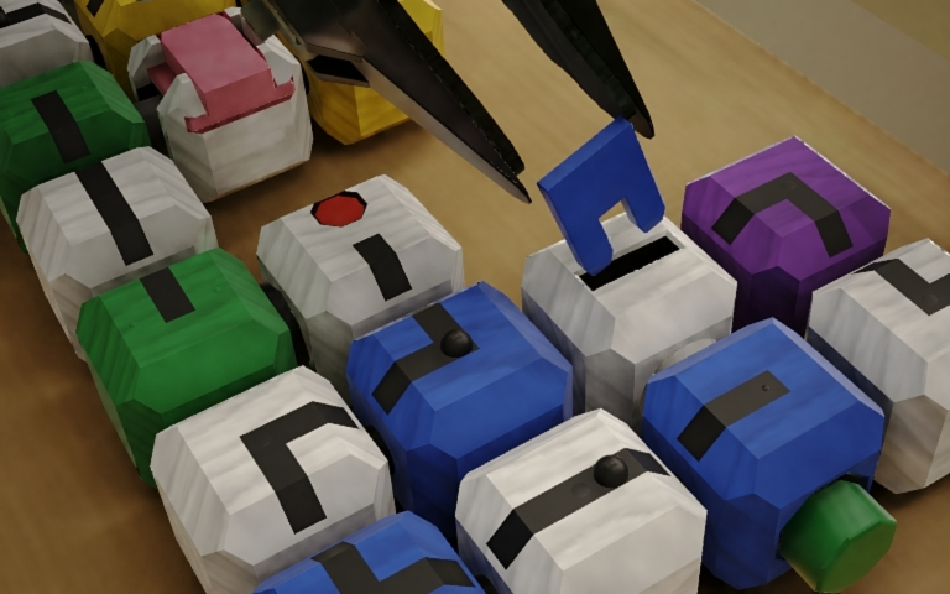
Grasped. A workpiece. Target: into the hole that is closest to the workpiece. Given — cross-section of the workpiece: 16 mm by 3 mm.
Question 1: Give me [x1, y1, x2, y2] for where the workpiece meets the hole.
[440, 100, 710, 370]
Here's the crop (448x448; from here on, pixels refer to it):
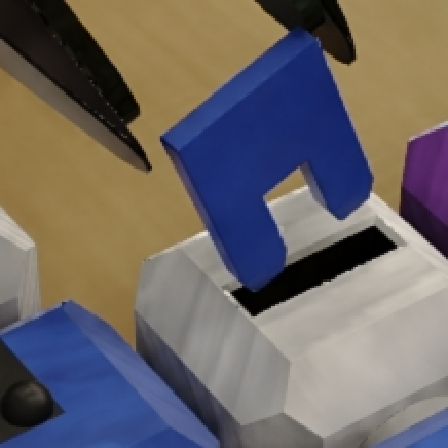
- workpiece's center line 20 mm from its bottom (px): (245, 103)
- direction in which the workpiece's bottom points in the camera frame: [0.36, 0.58, 0.73]
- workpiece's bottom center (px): (310, 243)
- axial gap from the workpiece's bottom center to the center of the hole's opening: 3.2 mm
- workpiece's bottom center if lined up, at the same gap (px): (316, 240)
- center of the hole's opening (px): (315, 265)
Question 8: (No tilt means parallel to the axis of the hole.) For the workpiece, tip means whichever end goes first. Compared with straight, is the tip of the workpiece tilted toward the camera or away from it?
The tip is tilted 9° away from the camera.
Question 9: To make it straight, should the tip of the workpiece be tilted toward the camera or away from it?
The tip should be tilted 9° toward the camera.
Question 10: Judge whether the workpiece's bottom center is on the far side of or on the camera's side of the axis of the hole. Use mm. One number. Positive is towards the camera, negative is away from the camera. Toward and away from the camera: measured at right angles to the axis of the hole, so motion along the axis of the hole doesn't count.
+0.4
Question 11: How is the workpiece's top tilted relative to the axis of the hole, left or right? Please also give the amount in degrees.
left, 18°
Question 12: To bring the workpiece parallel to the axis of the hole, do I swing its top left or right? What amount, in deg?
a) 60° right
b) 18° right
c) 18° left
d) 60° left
b
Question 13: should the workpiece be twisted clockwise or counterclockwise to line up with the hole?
clockwise
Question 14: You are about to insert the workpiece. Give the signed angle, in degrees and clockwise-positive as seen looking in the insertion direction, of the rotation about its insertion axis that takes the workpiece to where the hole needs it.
+2°
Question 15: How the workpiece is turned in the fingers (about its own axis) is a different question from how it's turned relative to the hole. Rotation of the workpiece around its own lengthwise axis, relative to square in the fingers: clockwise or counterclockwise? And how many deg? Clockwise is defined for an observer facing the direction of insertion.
counterclockwise, 1°
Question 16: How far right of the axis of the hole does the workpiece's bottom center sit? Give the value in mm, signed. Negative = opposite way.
-0.5
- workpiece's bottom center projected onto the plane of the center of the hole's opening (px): (309, 268)
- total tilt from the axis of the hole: 19°
